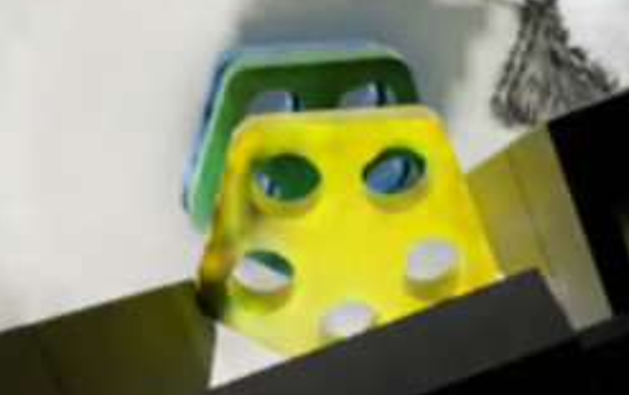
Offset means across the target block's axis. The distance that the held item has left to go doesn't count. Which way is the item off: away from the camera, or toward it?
away
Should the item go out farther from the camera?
No
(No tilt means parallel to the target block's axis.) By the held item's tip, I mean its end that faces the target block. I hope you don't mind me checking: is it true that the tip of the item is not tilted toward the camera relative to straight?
Yes
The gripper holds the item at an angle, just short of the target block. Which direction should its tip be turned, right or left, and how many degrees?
Left, 8 degrees
